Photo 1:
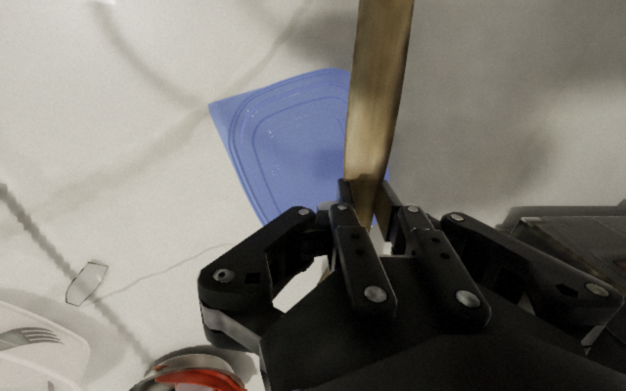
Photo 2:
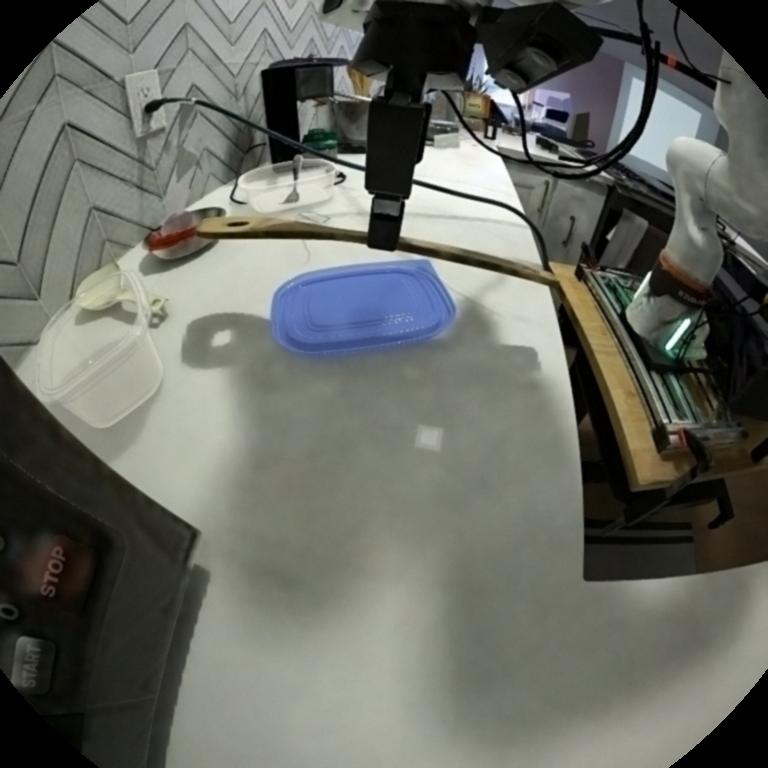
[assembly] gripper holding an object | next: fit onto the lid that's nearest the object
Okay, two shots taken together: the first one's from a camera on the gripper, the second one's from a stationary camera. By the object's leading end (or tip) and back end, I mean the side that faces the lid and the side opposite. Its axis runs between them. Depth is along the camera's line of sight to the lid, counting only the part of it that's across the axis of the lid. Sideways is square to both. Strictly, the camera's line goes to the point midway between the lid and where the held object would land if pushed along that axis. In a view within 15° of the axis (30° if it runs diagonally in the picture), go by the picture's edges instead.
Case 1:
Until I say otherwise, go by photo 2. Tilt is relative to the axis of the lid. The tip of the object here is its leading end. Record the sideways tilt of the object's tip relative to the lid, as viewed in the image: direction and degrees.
Left, 9°
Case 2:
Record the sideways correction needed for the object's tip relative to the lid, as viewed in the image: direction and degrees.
Right, 9°
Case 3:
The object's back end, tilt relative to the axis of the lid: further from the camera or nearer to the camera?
Further
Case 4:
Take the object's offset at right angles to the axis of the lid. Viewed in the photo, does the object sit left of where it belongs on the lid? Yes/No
No
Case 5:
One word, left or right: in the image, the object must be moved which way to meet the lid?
left
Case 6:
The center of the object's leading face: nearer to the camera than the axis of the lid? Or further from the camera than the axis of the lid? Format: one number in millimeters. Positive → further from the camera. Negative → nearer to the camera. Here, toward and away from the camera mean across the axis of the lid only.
-15.6
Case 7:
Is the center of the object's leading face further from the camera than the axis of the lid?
No
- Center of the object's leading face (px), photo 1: [361, 213]
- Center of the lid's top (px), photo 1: [318, 176]
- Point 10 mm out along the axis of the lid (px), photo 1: [320, 182]
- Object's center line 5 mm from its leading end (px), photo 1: [362, 217]
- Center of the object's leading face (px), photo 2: [362, 243]
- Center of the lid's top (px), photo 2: [361, 298]
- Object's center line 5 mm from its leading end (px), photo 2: [363, 237]
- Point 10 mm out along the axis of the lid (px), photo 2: [360, 289]
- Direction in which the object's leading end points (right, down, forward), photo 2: [-0.14, 0.77, 0.62]
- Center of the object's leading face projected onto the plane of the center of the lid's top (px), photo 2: [364, 309]
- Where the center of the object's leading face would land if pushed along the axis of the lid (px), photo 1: [335, 170]
